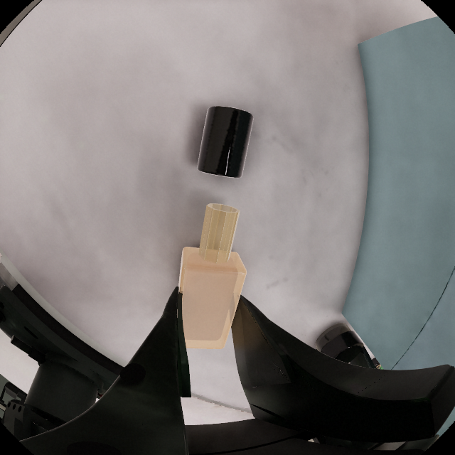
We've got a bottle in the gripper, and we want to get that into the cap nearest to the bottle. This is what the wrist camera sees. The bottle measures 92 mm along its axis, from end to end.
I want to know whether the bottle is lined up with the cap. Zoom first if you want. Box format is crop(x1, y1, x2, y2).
crop(170, 150, 350, 330)
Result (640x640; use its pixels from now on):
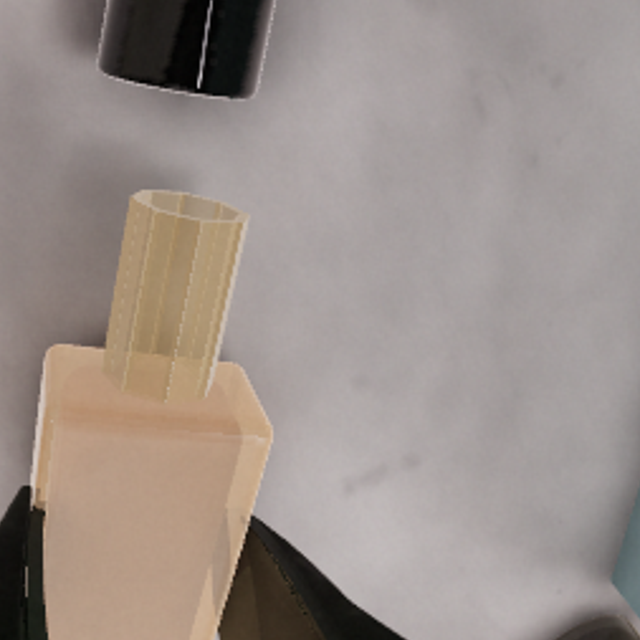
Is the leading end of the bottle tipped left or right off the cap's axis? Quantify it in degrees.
1° right
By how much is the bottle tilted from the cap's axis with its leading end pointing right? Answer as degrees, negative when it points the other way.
1
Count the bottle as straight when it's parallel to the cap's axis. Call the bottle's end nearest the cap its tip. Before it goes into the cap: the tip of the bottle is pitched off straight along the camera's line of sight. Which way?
Away from the lens
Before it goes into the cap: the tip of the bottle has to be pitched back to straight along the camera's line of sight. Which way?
Toward the lens
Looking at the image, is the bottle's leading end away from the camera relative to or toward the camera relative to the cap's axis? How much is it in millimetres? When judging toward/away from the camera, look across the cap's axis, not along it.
Can't tell exactly from this view: probably between 9.0 mm toward and 5.0 mm away. I'd look again from closer, or from another side.
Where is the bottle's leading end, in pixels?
(191, 205)
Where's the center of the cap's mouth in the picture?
(176, 84)
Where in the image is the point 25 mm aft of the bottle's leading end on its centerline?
(159, 369)
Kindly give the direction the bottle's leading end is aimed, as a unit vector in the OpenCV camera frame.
[0.19, -0.93, -0.30]
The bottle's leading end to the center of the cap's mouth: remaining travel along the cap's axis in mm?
15.9 mm
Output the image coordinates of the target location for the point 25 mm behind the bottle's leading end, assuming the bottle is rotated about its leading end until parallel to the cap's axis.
(161, 366)
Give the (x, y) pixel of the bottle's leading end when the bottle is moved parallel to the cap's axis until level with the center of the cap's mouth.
(212, 91)
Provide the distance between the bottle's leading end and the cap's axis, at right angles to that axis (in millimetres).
4.9
